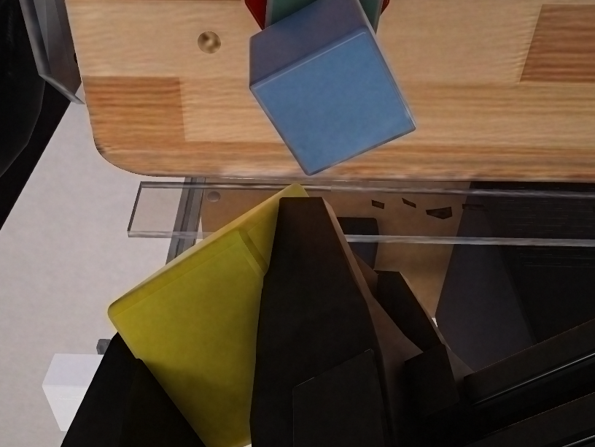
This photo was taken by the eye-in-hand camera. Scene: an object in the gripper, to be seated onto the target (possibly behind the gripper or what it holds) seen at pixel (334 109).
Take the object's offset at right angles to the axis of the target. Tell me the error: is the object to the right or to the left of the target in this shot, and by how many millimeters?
To the left, 12.0 millimeters

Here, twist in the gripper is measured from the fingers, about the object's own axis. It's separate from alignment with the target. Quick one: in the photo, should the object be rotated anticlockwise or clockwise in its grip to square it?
It should be rotated anticlockwise in its grip.

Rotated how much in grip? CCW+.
-2°

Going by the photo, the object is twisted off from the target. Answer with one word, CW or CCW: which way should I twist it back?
CW

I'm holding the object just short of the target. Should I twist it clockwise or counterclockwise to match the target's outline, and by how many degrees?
Clockwise, 10 degrees.

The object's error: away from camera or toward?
Away from the camera.

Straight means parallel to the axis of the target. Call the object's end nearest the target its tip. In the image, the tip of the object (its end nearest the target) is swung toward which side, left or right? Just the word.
right

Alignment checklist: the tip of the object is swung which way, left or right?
right

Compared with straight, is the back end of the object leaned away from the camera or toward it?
Toward the camera

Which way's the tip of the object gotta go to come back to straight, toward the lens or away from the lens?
Toward

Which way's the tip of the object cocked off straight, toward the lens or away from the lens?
Away
